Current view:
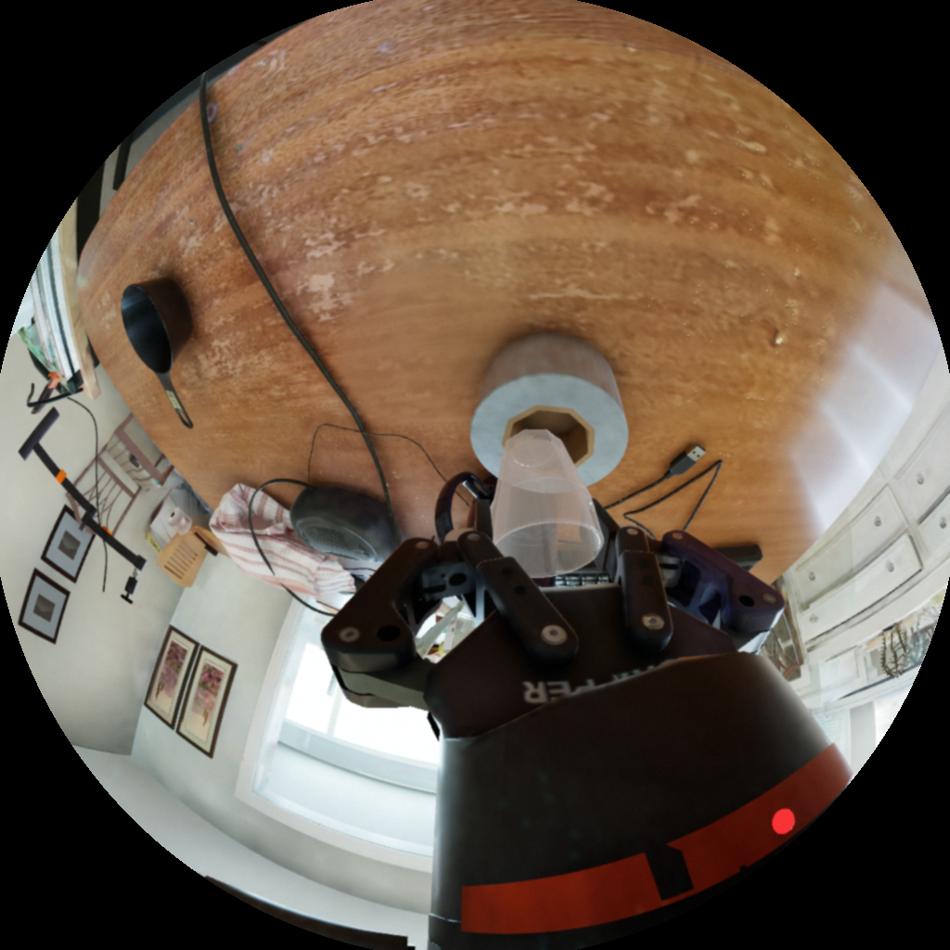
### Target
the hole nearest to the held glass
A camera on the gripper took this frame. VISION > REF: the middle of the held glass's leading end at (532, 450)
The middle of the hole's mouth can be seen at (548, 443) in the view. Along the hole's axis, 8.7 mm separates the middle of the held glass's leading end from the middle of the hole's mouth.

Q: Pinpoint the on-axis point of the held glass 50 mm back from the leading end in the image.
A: (543, 527)
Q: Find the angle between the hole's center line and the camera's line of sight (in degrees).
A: 43 deg
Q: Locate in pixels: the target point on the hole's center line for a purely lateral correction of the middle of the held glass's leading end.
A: (548, 453)
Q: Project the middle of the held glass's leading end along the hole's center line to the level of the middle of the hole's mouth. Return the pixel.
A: (533, 440)
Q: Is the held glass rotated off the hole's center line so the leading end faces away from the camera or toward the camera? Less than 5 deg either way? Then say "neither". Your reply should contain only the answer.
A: neither
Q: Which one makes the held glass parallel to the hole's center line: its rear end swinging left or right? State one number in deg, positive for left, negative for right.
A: +9
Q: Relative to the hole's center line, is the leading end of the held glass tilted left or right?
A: Left
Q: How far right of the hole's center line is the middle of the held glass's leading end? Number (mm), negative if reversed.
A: -8.9
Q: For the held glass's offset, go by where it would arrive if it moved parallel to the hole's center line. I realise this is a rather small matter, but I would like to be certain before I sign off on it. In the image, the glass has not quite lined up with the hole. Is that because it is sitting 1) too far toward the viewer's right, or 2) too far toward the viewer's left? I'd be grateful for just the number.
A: 2
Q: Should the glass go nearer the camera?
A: No
